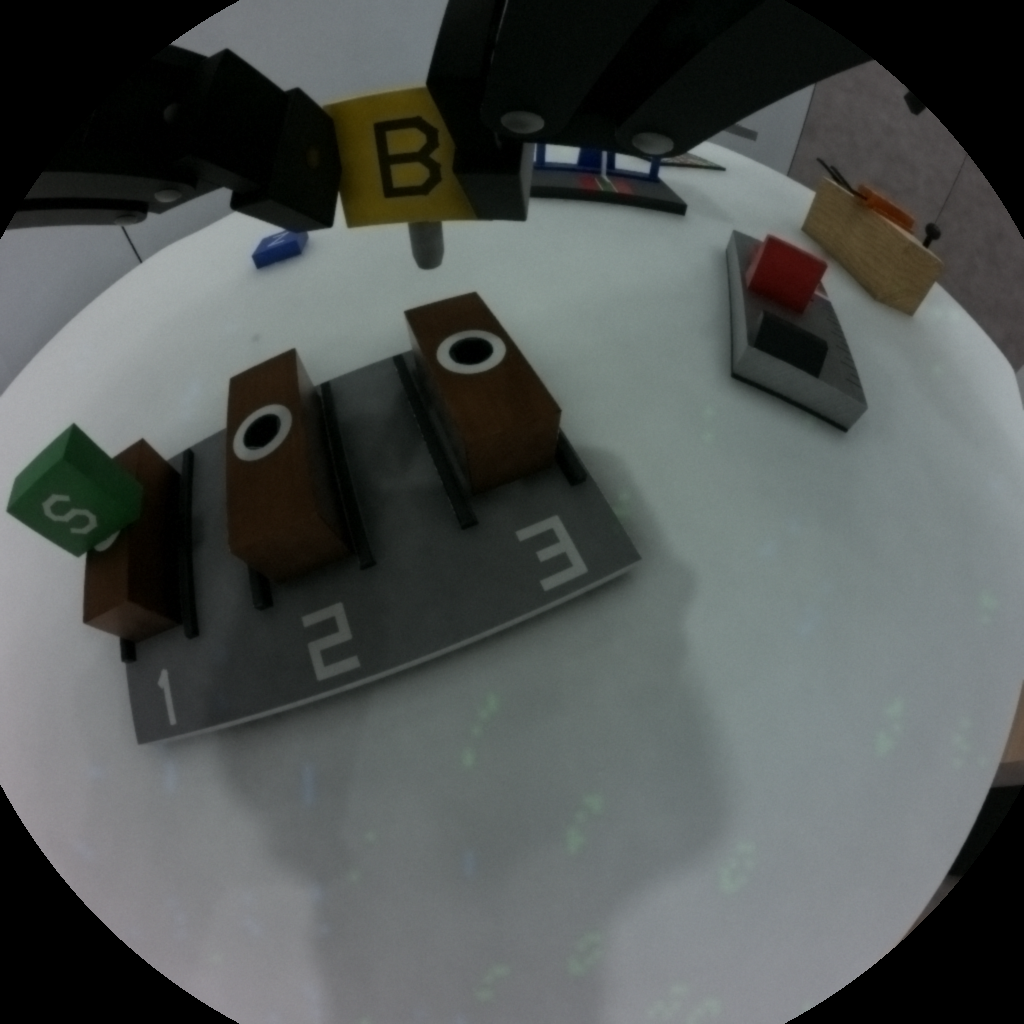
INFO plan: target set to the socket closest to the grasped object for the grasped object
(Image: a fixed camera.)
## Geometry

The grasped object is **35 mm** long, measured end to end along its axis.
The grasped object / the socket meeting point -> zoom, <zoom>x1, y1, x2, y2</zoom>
<zoom>230, 30, 570, 370</zoom>
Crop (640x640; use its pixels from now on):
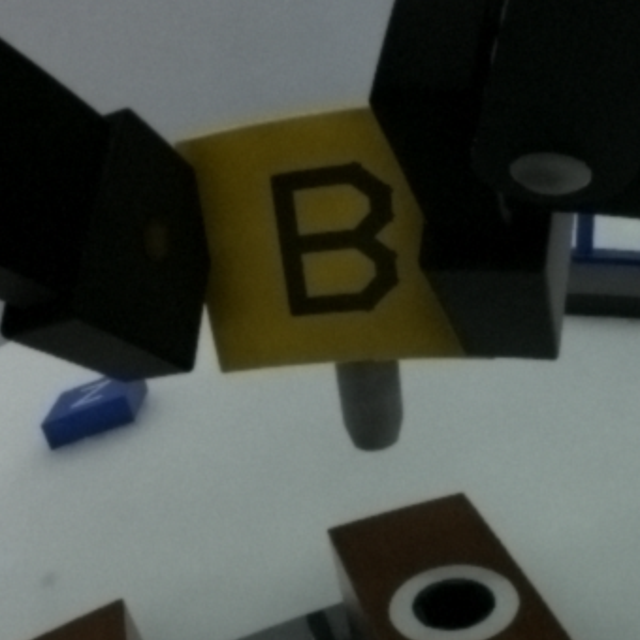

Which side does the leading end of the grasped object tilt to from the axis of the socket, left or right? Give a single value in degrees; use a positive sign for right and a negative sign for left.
-1

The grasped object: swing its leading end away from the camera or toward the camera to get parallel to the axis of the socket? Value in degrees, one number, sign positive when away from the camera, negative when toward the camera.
1

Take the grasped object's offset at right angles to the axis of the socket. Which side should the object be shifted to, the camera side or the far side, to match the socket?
The camera side, 8.4 mm.
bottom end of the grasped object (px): (376, 443)
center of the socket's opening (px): (453, 603)
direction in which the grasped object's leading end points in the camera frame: [-0.01, 0.47, 0.88]
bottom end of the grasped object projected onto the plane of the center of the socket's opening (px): (395, 566)
